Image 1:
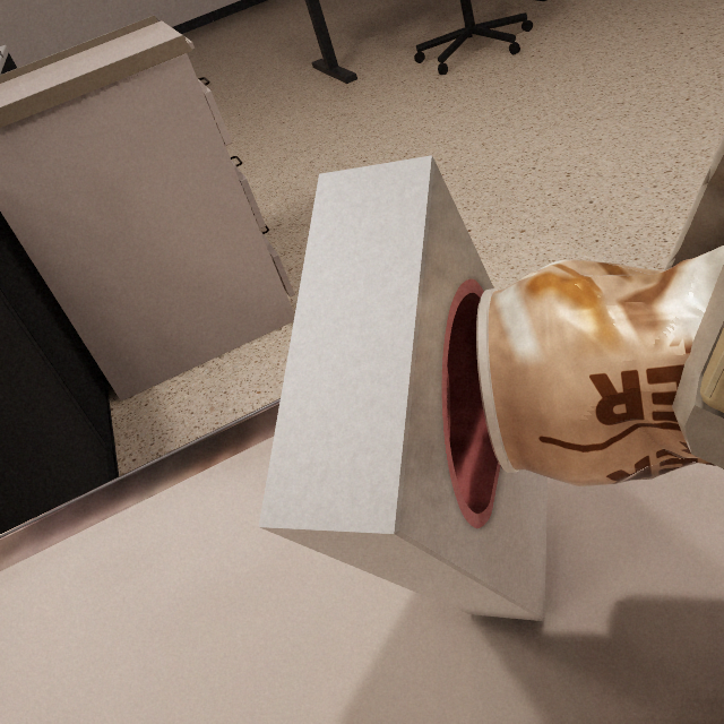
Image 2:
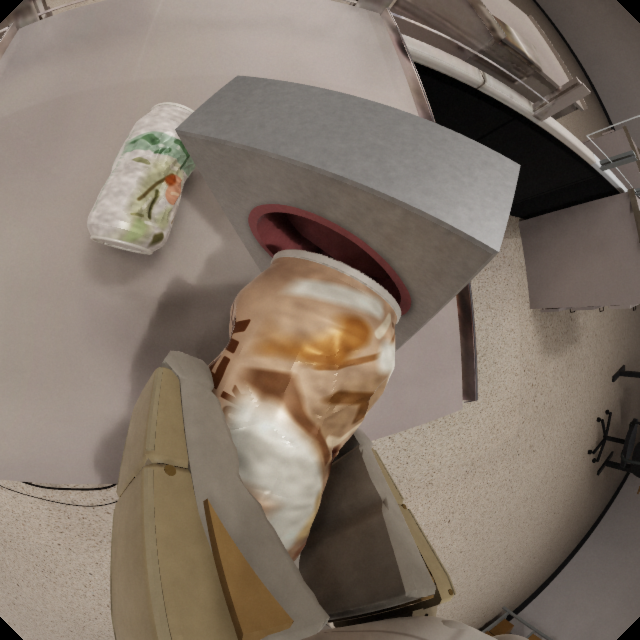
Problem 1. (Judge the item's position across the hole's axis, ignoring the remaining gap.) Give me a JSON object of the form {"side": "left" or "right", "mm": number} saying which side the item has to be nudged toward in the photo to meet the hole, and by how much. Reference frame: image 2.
{"side": "left", "mm": 7.9}

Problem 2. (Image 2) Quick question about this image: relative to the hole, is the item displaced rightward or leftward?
It's displaced rightward.

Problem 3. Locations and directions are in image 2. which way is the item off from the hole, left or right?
right

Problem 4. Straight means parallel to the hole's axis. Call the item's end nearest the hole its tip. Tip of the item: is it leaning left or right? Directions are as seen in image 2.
Left.

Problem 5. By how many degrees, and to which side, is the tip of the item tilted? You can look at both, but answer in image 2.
5° to the left
